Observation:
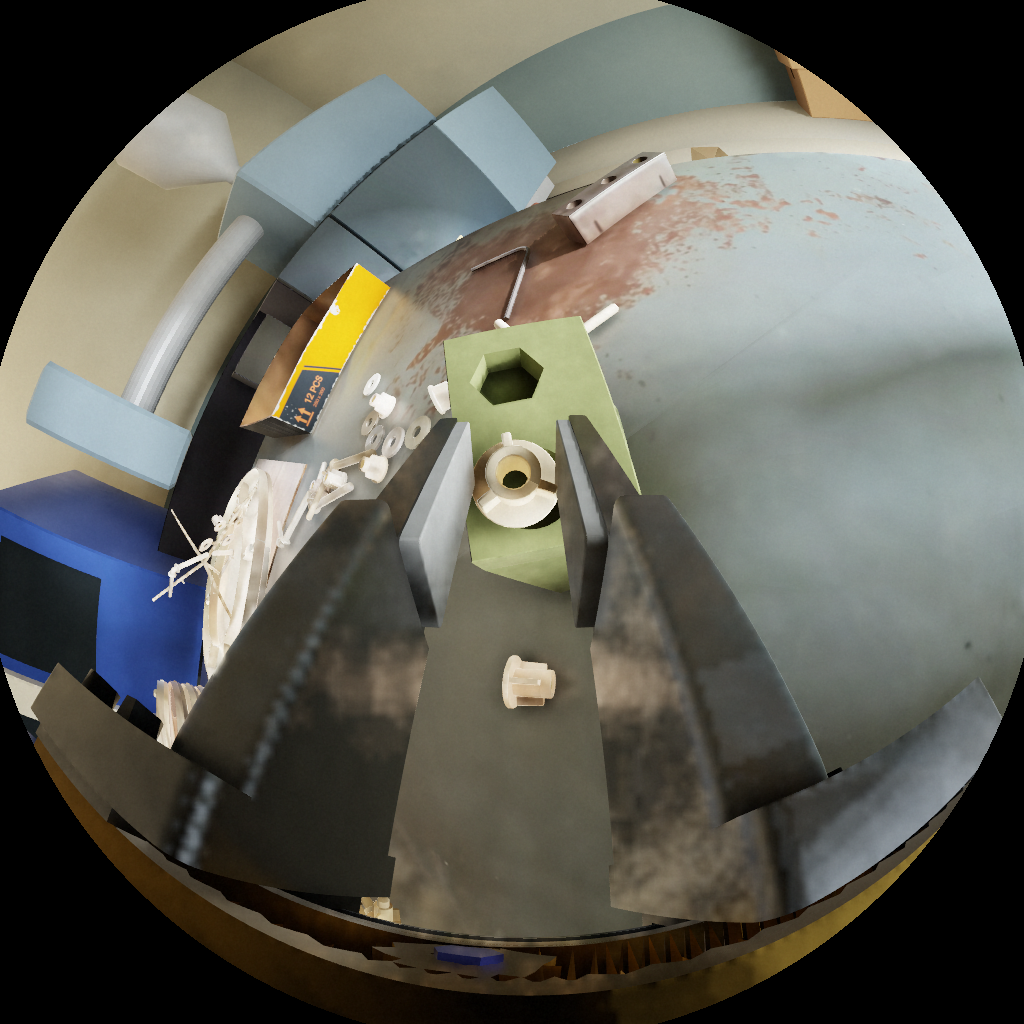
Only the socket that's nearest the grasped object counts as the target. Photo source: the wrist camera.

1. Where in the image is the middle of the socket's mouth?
(530, 486)
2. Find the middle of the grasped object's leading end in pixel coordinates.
(515, 484)
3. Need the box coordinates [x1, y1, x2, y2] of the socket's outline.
[486, 446, 573, 528]
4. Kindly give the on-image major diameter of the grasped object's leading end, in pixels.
87
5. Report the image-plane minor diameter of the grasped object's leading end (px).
86
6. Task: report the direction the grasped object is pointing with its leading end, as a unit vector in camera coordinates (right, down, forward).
[0.04, 0.07, 1.00]
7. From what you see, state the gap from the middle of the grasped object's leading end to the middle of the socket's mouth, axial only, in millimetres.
4.8
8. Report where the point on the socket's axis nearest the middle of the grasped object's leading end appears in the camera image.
(529, 480)
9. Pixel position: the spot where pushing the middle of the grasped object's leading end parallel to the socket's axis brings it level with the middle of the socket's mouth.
(517, 489)
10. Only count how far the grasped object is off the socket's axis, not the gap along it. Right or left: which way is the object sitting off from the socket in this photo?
left
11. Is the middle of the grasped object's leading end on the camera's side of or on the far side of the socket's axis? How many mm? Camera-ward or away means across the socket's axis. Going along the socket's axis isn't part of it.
0.2 mm to the camera's side
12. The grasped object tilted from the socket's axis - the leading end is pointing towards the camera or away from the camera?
away
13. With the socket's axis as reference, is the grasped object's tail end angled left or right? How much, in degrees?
1° right
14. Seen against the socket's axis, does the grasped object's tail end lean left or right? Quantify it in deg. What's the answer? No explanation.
1° right
